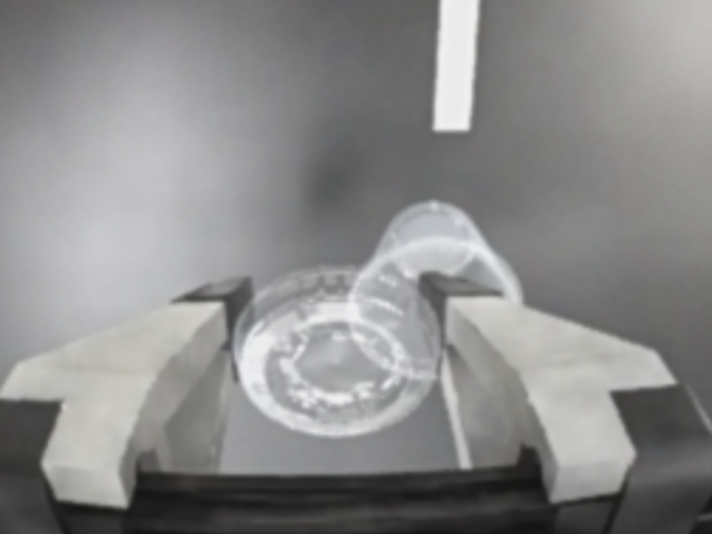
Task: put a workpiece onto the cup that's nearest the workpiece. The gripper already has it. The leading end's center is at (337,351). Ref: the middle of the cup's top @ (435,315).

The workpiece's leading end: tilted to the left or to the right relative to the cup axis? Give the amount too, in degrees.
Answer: Left, 6°

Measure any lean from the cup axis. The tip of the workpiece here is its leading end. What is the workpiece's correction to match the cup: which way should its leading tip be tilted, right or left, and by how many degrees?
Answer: Right, 6 degrees

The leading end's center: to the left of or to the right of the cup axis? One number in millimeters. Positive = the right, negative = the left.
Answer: -22.4

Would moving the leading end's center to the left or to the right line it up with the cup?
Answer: Right

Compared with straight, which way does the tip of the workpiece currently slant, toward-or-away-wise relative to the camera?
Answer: Toward the camera
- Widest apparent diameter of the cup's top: 178 px
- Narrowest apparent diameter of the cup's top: 143 px
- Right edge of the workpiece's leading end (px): (441,348)
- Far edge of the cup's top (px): (427,382)
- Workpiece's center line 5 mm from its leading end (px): (337,366)
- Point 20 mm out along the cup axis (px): (437,369)
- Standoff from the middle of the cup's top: 15.3 mm
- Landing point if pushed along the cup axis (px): (343,311)
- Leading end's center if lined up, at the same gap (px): (436,355)
